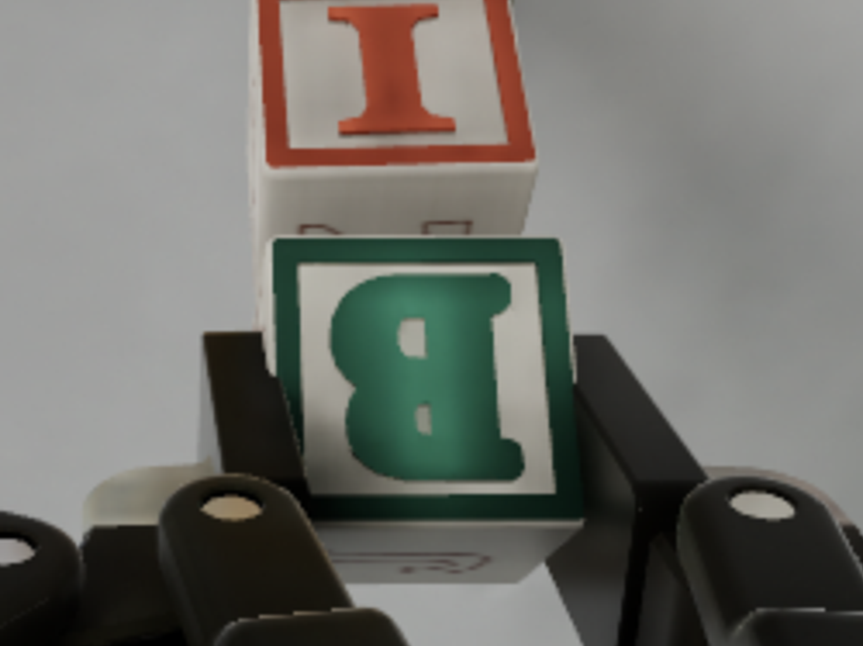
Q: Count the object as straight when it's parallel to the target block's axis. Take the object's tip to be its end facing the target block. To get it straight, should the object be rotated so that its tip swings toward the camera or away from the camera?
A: Away from the camera
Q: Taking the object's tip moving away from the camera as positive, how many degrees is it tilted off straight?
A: -15°
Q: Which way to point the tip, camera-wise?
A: Away from the camera.
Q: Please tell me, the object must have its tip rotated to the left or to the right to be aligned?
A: To the left.
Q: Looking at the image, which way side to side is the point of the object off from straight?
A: Right
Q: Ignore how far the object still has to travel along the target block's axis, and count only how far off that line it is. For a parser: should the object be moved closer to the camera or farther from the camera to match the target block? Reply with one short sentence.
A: It should be moved farther from the camera.
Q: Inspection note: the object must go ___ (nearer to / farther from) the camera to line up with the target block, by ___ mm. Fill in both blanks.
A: Farther from, 5.1 mm
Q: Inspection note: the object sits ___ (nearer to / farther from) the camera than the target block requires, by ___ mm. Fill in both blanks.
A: Nearer to, 5.1 mm
